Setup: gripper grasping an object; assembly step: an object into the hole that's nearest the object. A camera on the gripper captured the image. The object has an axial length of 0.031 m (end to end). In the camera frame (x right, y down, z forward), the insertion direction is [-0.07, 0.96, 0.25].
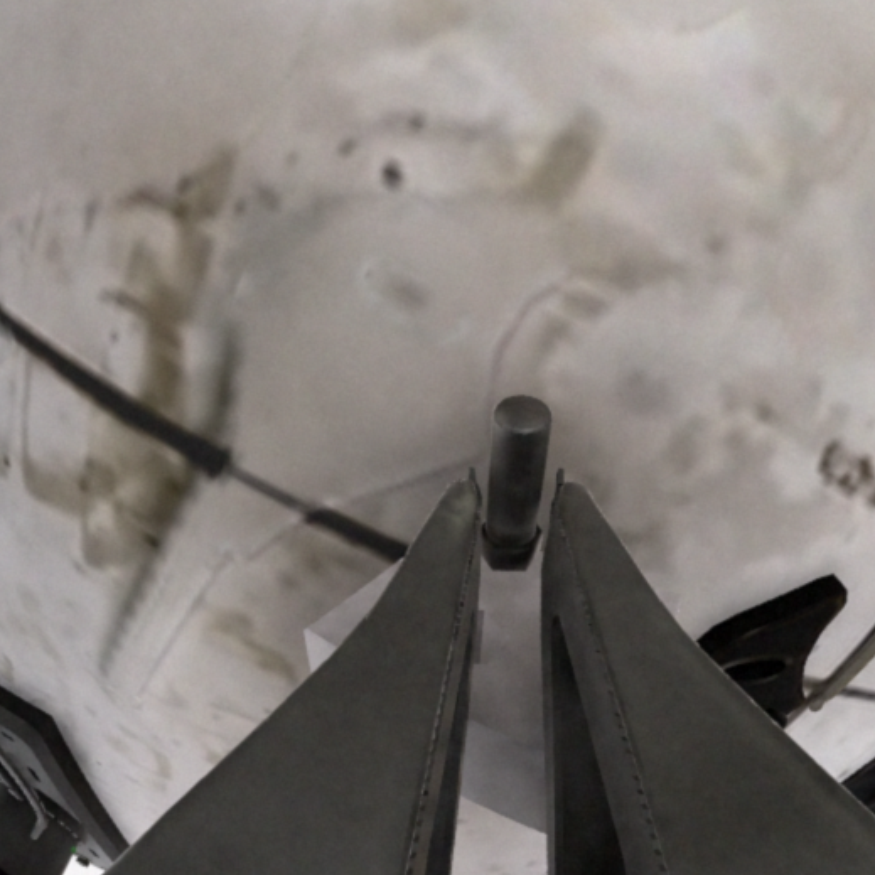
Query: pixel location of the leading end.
[508, 551]
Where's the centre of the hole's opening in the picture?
[461, 634]
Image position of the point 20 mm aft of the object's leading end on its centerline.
[516, 470]
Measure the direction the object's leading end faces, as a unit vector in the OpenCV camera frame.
[-0.05, 0.84, 0.54]
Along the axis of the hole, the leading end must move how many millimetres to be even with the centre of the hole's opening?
17 mm
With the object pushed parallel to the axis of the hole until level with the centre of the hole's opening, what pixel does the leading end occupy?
[500, 621]
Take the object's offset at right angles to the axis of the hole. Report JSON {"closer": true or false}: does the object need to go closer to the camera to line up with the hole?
{"closer": true}
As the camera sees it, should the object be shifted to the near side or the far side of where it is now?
the near side
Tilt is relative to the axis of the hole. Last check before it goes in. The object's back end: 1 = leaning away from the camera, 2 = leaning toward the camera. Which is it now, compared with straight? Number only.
2
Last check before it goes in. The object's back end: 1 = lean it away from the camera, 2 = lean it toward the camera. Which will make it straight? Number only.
1
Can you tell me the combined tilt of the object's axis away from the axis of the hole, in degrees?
18
